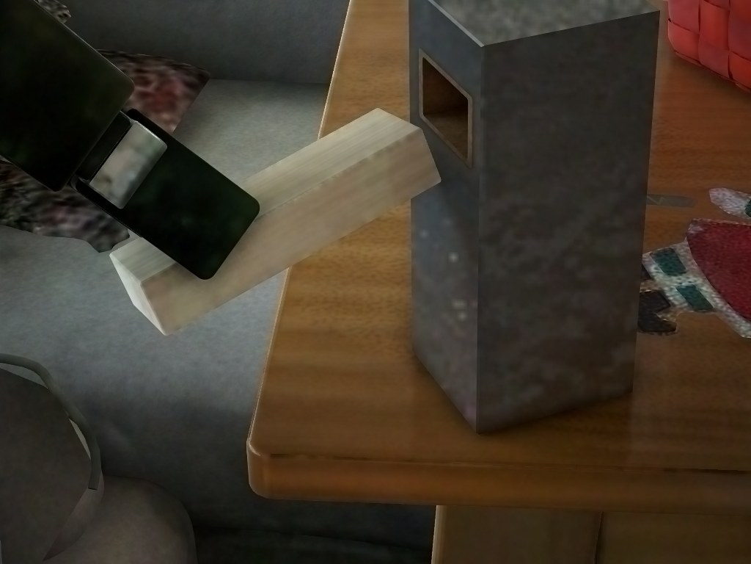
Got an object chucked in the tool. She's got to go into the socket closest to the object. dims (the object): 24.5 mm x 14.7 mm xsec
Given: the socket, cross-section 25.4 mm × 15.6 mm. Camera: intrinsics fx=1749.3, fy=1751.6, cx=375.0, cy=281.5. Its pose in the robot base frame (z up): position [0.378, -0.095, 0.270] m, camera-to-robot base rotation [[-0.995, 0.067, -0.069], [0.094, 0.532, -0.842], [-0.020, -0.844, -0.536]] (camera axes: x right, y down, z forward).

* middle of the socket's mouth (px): (444, 107)
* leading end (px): (409, 143)
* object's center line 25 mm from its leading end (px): (321, 192)
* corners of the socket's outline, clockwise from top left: (422, 56), (468, 99), (467, 160), (422, 114)
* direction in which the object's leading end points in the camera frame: [0.84, -0.48, 0.25]
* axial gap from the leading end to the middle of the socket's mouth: 7.4 mm
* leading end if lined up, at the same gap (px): (416, 113)
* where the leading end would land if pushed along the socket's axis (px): (438, 137)
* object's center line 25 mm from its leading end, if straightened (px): (312, 164)

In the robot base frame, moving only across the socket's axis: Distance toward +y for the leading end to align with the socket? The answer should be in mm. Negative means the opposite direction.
+3.7

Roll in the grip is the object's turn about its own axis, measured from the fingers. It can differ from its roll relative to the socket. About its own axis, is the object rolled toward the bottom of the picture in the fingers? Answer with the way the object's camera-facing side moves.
yes

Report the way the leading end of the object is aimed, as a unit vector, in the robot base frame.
[-0.89, -0.39, 0.26]

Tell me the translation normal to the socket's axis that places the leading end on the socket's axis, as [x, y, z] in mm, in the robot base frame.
[-1.2, 3.7, 9.8]

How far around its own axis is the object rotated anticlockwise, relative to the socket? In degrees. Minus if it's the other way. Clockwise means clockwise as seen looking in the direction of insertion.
+12

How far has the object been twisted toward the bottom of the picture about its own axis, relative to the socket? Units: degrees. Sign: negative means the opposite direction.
-12

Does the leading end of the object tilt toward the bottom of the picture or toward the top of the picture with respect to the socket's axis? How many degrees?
16 deg up

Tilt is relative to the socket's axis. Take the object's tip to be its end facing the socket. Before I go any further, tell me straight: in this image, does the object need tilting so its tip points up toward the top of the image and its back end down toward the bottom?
No

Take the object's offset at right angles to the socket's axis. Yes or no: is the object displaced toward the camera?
No

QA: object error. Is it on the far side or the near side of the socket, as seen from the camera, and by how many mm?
Far side, 8.2 mm

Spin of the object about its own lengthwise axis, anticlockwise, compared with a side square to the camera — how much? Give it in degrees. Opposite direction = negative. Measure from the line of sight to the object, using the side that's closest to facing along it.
-23
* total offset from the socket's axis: 10.5 mm
